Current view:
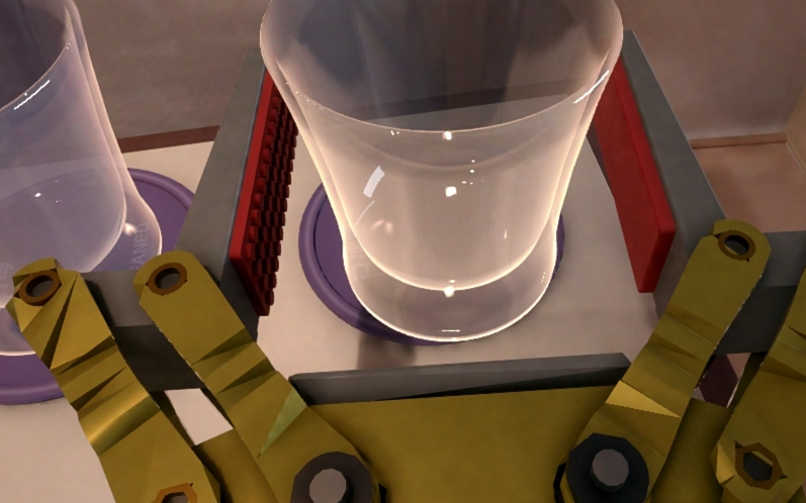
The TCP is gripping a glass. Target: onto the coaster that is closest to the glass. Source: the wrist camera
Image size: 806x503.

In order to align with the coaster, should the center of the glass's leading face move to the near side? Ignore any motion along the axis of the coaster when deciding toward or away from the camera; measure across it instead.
no

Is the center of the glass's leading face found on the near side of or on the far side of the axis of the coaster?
near side
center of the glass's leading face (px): [450, 251]
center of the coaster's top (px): [432, 225]
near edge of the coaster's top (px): [435, 345]
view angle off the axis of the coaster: 39°
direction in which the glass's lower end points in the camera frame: [-0.01, 0.67, 0.74]

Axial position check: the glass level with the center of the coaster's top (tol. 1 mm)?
no
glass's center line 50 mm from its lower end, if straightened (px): [447, 130]
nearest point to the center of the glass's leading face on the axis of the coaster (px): [431, 197]
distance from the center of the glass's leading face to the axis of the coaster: 22.3 mm
